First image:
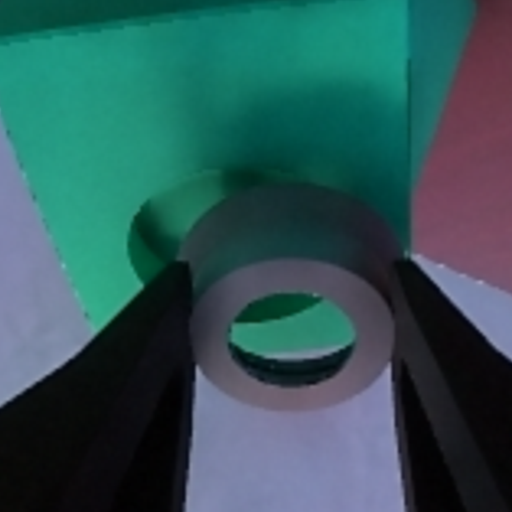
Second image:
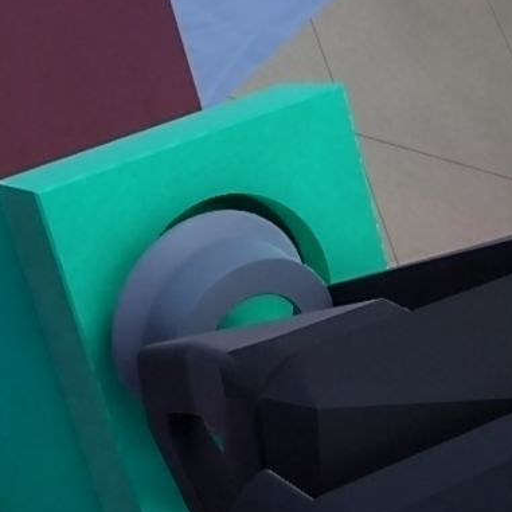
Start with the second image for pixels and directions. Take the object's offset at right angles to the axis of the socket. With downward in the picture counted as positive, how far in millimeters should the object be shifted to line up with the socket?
-3.8 mm
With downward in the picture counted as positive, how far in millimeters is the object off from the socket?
+3.8 mm
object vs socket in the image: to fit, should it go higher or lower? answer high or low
high
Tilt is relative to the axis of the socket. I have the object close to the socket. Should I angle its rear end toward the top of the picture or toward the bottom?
Top
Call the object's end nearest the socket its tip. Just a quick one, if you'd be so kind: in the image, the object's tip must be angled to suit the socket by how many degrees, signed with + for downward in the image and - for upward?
+8.7°
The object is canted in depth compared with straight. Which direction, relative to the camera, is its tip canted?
Toward the camera
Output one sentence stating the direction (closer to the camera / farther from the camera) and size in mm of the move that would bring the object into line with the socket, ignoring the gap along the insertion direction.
Move it 7.0 mm farther from the camera.
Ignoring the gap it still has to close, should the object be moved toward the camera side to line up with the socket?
No
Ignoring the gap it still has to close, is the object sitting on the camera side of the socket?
Yes
